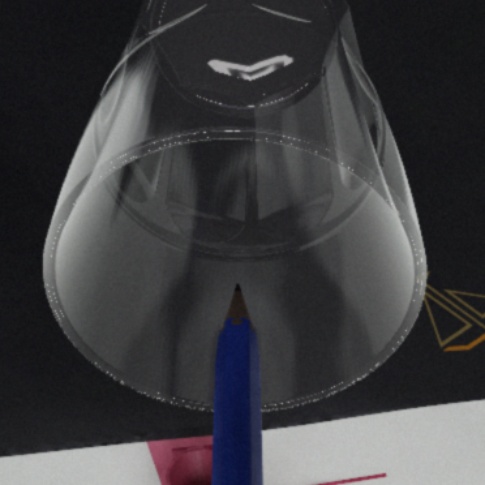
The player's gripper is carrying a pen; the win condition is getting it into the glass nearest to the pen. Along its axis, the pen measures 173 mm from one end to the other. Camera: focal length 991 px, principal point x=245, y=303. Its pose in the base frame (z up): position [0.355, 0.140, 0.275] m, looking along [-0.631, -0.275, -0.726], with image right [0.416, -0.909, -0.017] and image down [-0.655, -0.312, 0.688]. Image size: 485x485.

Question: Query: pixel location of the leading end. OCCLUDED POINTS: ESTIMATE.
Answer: x=237, y=284
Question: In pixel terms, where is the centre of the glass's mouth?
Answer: x=234, y=290
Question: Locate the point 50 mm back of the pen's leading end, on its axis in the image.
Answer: x=237, y=470
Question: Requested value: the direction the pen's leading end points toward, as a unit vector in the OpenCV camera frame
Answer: [0.00, -0.60, 0.80]
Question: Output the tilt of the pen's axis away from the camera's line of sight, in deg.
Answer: 36 deg
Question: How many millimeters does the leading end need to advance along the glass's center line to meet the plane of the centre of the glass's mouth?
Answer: 4.2 mm
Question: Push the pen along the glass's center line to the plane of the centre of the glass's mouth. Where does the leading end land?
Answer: x=238, y=270
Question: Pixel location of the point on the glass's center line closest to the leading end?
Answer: x=233, y=305
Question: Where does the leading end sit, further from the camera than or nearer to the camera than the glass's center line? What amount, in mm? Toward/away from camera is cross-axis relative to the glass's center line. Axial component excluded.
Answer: Nearer, 5.7 mm
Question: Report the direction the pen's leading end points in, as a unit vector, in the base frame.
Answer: [-0.11, -0.03, -0.99]
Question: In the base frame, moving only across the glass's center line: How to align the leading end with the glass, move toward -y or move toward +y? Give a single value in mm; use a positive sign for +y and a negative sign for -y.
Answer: -1.6
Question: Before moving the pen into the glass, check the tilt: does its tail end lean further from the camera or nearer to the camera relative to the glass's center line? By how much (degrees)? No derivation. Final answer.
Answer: Nearer, 7 deg
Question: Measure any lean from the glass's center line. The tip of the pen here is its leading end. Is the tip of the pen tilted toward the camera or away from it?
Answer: away
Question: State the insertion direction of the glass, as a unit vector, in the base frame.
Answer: [0.00, 0.00, -1.00]
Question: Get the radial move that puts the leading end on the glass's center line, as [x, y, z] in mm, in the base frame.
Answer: [-5.5, -1.6, 0.0]
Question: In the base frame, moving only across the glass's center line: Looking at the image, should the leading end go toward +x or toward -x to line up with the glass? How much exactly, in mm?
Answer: -x, 5.5 mm
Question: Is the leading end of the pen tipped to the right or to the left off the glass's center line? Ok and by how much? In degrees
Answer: Left, 1 deg
